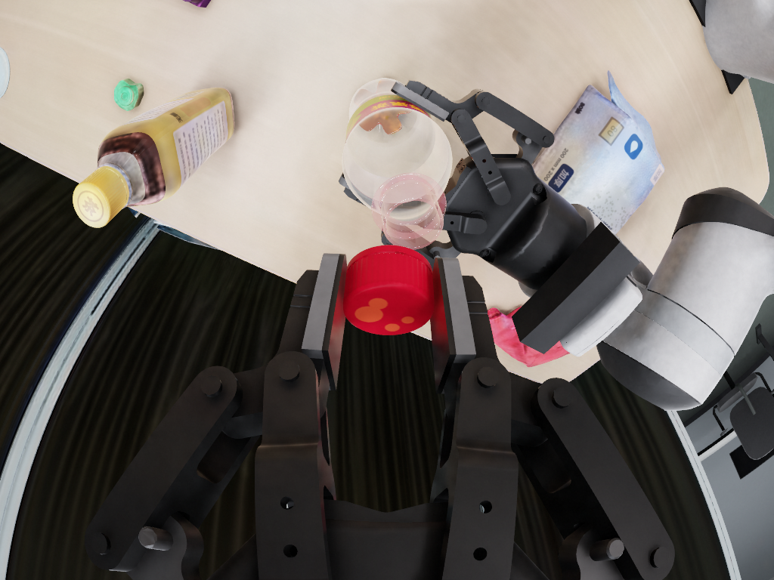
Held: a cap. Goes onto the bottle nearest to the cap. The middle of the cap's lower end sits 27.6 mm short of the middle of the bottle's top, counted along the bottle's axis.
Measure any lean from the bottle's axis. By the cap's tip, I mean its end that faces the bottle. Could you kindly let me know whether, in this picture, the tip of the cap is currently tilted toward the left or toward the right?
The tip is tilted toward the right.
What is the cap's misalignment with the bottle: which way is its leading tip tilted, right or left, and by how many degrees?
Right, 7 degrees
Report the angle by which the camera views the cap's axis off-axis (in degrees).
50°
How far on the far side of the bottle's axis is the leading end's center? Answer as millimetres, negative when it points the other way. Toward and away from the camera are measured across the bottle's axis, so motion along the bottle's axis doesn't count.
0
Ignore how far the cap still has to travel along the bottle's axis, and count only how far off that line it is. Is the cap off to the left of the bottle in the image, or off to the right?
It's off to the left.
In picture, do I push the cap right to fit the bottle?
Yes
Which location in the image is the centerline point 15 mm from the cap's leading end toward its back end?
(388, 311)
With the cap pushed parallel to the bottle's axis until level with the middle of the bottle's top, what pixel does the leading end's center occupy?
(383, 232)
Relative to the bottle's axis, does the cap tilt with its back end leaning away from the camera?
Yes
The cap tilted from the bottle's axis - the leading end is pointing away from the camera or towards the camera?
Towards
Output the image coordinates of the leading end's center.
(389, 275)
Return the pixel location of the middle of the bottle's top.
(413, 225)
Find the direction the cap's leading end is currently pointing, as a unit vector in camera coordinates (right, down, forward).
[0.01, -0.79, 0.62]
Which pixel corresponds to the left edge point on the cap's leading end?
(347, 280)
